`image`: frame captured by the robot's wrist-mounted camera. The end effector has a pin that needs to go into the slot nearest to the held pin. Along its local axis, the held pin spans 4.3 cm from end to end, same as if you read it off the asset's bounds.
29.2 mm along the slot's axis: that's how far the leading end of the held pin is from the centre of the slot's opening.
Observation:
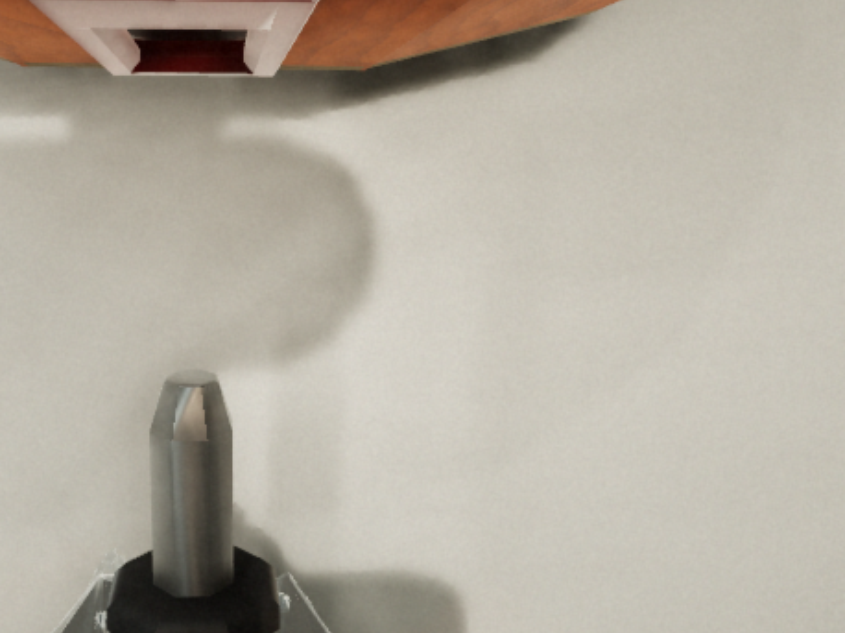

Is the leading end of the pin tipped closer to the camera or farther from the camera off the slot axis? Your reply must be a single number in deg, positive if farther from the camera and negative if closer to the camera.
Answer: -4
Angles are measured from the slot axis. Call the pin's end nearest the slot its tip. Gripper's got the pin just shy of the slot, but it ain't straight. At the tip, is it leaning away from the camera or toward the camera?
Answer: Toward
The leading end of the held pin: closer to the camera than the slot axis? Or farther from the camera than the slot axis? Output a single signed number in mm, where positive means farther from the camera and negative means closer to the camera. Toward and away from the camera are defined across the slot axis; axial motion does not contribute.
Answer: 12.3
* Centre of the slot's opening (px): [186, 53]
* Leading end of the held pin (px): [190, 376]
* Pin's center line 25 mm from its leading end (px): [194, 610]
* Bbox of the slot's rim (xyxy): [100, 29, 257, 70]
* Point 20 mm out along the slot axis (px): [188, 302]
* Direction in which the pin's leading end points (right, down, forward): [0.00, -0.98, -0.18]
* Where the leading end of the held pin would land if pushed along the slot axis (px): [187, 70]
